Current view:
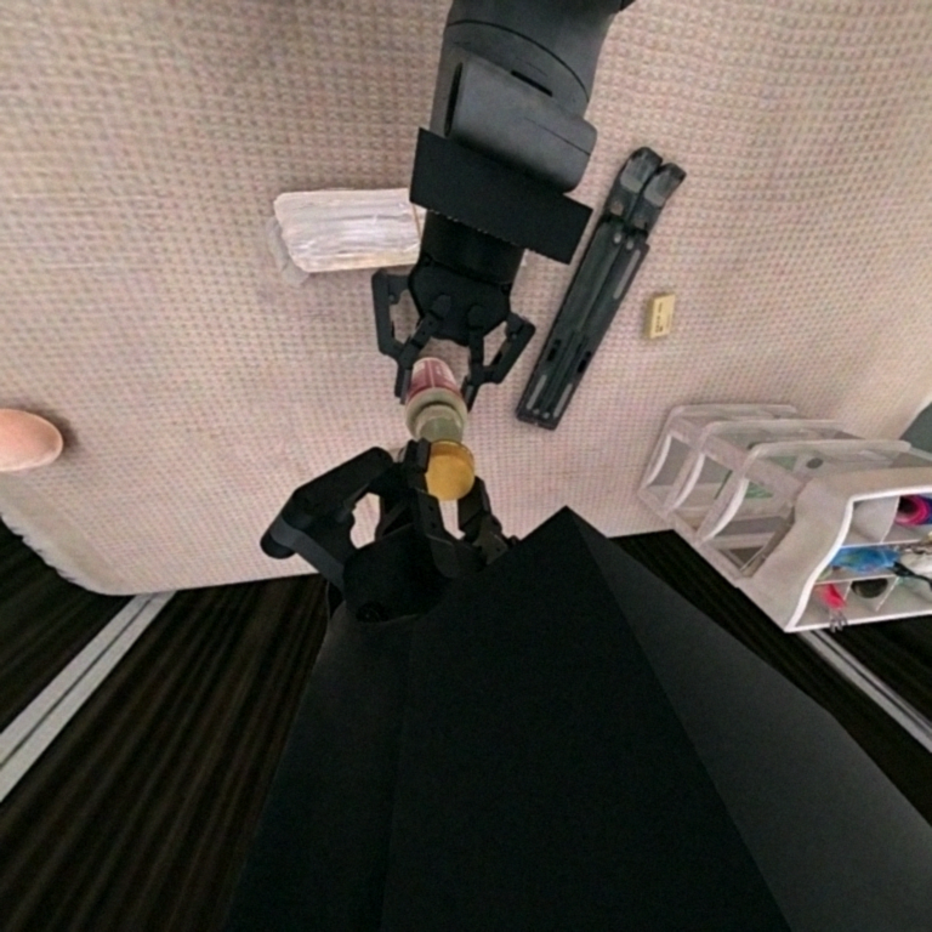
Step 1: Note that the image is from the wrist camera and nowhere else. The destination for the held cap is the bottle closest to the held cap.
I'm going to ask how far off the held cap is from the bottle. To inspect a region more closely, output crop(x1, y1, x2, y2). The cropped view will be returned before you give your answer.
crop(380, 400, 520, 540)
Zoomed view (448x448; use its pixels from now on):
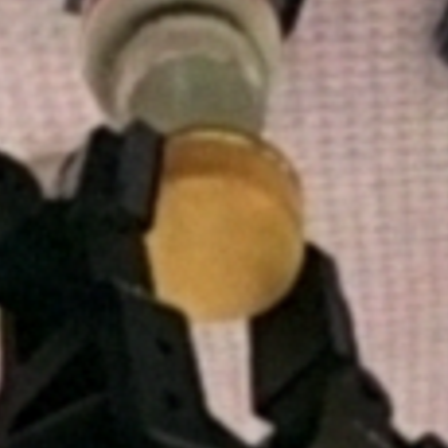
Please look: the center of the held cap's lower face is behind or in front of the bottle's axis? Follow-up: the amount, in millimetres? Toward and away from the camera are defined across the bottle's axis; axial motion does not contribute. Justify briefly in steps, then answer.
Leading end at (213, 203), bottle at (192, 119)
Gap along the axis ≈ 19.6 mm
Pushed straight on, it lands at (207, 161)
Its miss has a component of 43.4 px away from the viewer
Scale that way ≈ 3.87 px/mm
Offset = 43.4 / 3.87 = 11.2 mm
Final answer: 11.2 mm behind
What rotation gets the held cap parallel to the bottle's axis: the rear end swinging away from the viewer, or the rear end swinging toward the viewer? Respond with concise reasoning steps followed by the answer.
If it were straight, the held cap would be seen about 31° from end-on
It's seen about 36° from end-on
Its rear end leans 36 - 31 = 5° away from the viewer, so its leading end points toward the viewer
Final answer: toward
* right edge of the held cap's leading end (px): (305, 198)
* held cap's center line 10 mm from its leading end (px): (209, 231)
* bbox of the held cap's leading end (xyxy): [121, 124, 305, 273]
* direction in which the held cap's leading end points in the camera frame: [0.03, -0.59, 0.80]
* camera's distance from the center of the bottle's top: 21.7 cm
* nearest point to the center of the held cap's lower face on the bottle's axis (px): (198, 159)
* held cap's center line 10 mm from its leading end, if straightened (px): (217, 227)
